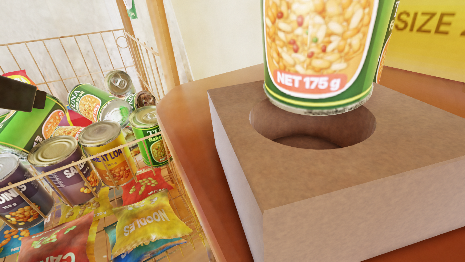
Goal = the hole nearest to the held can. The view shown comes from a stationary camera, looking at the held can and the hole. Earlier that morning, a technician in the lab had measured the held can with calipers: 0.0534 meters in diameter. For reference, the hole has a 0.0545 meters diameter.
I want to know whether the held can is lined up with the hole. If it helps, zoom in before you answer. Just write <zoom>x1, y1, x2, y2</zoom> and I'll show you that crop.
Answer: <zoom>215, 0, 465, 250</zoom>
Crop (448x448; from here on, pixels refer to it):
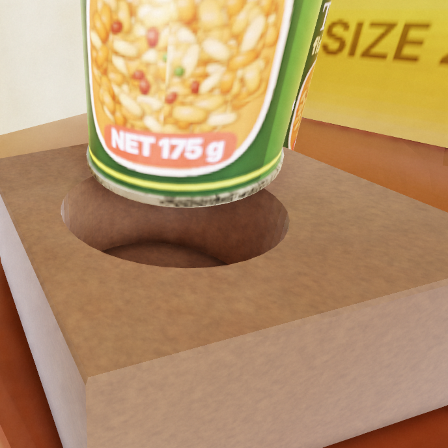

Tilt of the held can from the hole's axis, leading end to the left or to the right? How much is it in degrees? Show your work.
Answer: Leading end at (177, 154)
30 mm back along its center line: (187, 48)
If it were straight, that would be at (189, 44)
The difference has a component of 1.3 px to the left
At about 4.2 px/mm, that's 1.3 / 4.2 = 0.3 mm
Its back end leans asin(0.3 / 30) = 1° that way, so its leading end points to the right
=> Right, 1 degree

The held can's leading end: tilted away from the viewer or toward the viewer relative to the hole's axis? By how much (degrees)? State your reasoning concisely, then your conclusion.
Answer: Leading end at (177, 154)
30 mm back along its center line: (187, 48)
If it were straight, that would be at (189, 44)
The difference has a component of 2.7 px toward the viewer
At about 0.6 px/mm, that's 2.7 / 0.6 = 4.5 mm
Its back end leans asin(4.5 / 30) = 9° that way, so its leading end points away from the viewer
=> Away, 9 degrees

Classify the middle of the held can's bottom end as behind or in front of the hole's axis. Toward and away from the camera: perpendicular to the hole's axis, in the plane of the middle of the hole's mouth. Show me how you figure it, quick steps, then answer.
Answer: Leading end at (177, 154), hole at (166, 204)
Gap along the axis ≈ 4.6 mm
Pushed straight in, it lands at (176, 169)
Its miss has a component of 35.8 px away from the viewer
Scale that way ≈ 1.52 px/mm
Offset = 35.8 / 1.52 = 23.6 mm
=> Behind
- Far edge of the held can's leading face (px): (181, 115)
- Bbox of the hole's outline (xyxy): [61, 164, 289, 267]
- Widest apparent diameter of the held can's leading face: 194 px
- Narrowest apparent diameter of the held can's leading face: 93 px
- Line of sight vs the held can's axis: 61 degrees
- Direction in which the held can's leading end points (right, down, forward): [0.15, 0.76, 0.63]
